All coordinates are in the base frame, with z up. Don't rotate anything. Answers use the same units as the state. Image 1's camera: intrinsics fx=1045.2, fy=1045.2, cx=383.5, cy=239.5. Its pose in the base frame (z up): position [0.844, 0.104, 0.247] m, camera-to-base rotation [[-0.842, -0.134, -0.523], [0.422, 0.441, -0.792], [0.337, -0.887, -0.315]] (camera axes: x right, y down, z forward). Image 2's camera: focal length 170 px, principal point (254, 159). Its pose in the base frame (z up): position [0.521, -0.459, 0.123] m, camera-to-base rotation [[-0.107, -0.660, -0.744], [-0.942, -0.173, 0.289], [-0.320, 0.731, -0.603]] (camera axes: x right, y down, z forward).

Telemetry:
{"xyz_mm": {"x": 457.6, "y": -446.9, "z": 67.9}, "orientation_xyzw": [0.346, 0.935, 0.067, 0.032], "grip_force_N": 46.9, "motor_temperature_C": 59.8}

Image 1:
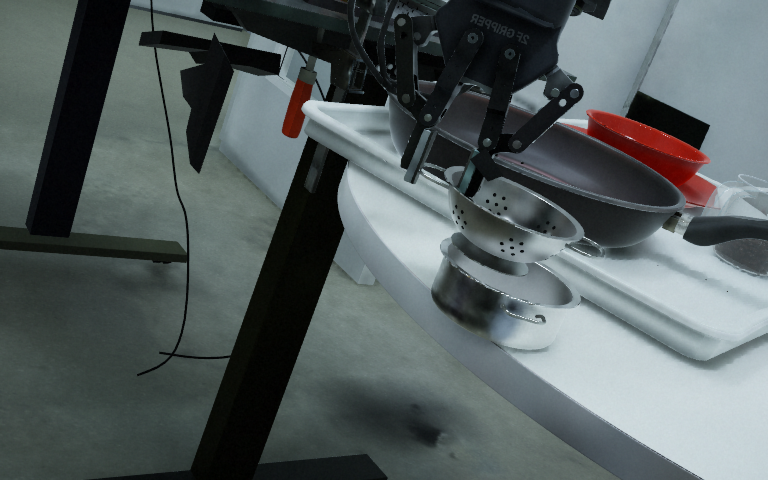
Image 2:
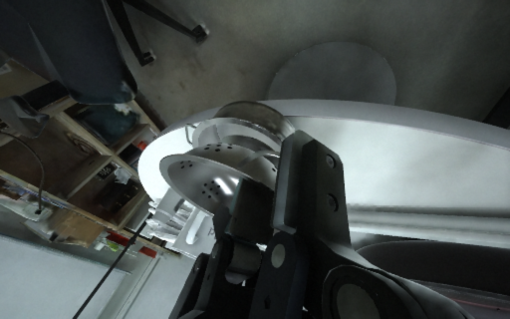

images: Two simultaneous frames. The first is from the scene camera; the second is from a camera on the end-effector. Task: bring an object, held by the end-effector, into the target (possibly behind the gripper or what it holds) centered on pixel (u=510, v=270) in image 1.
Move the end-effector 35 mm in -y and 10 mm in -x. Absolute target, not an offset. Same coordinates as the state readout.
{"x": 447.6, "y": -481.9, "z": 67.9}
